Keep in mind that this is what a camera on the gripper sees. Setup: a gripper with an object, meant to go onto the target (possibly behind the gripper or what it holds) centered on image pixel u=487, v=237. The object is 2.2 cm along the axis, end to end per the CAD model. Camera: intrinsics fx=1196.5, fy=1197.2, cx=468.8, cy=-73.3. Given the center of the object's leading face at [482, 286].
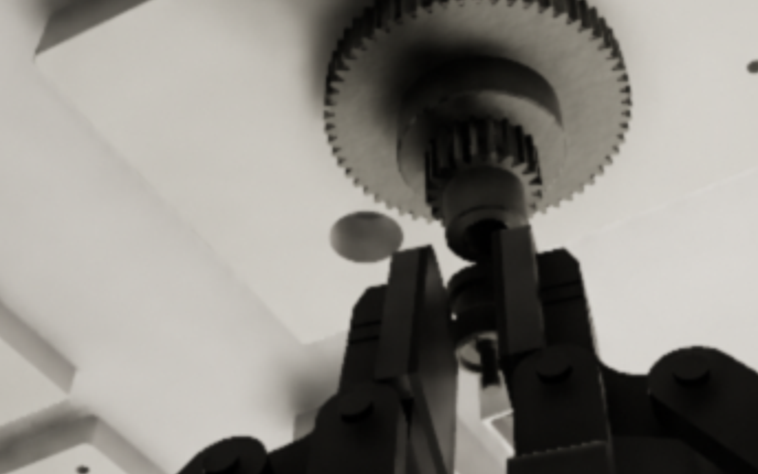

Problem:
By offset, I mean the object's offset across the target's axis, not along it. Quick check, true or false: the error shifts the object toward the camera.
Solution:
False

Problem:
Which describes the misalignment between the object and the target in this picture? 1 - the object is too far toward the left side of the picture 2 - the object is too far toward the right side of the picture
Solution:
1

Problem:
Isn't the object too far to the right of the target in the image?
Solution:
No

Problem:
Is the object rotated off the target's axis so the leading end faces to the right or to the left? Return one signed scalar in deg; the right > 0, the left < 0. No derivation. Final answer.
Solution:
0

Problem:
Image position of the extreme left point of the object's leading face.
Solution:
[445, 289]

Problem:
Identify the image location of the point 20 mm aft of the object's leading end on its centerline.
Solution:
[491, 382]

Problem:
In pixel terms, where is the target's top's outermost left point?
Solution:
[445, 240]

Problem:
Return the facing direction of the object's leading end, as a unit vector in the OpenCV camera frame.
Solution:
[-0.06, -0.57, 0.82]

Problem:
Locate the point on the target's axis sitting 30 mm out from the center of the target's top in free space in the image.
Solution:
[500, 380]

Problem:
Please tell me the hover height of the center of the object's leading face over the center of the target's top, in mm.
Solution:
3 mm

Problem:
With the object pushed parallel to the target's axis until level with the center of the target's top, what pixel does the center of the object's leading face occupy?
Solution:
[481, 274]

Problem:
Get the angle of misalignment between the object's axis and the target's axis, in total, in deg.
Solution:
2°
